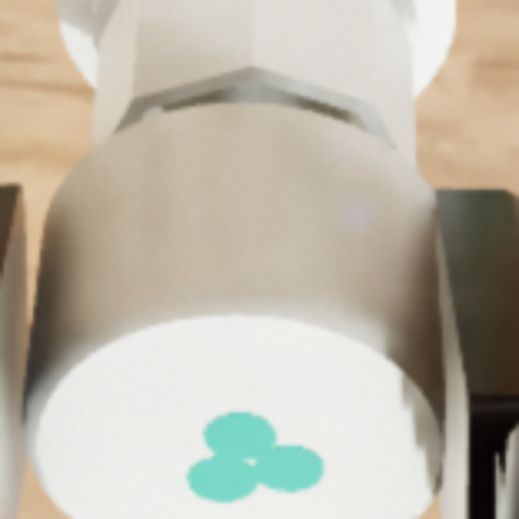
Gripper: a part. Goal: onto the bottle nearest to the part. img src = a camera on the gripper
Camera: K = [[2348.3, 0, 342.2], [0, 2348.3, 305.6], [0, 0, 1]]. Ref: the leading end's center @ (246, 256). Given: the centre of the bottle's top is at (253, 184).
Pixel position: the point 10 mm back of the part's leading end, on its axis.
(243, 356)
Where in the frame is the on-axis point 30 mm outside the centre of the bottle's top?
(240, 513)
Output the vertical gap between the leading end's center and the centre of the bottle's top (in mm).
7.2
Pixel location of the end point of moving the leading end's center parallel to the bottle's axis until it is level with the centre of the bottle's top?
(249, 184)
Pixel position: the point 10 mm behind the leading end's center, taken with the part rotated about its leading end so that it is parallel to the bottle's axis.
(242, 363)
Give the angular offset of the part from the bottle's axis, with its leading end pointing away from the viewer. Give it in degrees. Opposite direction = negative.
4
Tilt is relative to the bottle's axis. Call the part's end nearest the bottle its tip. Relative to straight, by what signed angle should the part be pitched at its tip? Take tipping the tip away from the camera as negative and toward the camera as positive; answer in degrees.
+4°
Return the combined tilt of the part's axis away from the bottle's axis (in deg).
4
